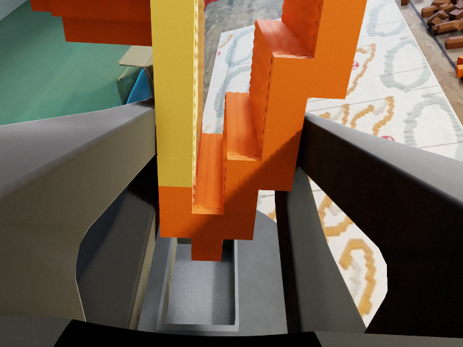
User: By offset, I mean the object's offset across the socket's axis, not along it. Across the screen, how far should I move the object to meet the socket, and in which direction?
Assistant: 2.1 mm to the left
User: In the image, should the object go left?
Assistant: Yes
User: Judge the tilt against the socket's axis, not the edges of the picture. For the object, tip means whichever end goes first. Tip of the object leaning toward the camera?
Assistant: Yes
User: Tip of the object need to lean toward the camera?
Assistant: No
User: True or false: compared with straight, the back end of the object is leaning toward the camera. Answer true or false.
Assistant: false
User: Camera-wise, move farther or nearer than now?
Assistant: Farther
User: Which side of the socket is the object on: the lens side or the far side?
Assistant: the lens side
